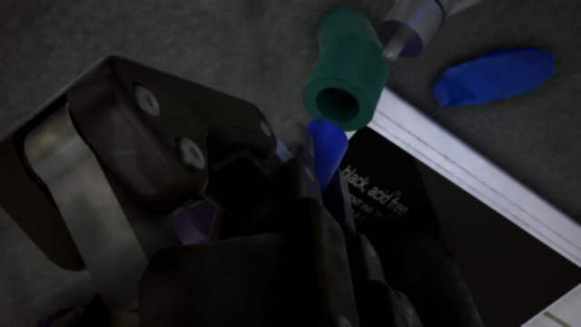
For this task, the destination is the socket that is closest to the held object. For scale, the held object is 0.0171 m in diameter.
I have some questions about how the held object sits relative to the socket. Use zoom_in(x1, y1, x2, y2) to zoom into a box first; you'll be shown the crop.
zoom_in(250, 60, 400, 210)
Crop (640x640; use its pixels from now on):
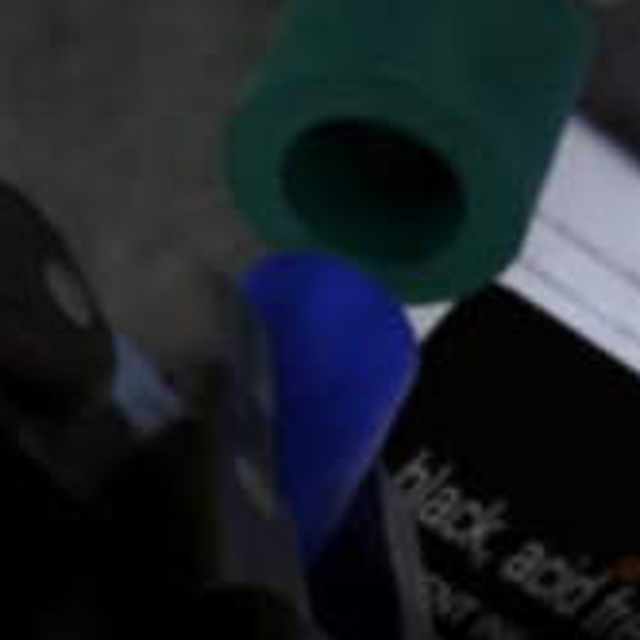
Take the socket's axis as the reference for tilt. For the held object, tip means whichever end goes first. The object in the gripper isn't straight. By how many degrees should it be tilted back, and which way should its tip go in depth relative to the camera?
4.4°, tip toward the camera
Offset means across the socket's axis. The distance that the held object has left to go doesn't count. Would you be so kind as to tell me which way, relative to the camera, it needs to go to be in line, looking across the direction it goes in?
Away from the camera
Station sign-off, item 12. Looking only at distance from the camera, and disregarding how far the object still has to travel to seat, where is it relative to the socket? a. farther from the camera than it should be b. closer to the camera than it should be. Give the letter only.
b
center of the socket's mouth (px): (371, 193)
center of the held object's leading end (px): (323, 331)
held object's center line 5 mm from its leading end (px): (301, 369)
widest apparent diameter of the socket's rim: 194 px
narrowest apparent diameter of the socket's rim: 136 px
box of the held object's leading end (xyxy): [228, 248, 420, 409]
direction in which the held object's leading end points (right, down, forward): [0.40, -0.66, 0.64]
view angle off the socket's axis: 46.1 degrees
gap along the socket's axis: 25.1 mm
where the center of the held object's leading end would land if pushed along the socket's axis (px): (406, 134)
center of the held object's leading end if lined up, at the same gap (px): (289, 387)
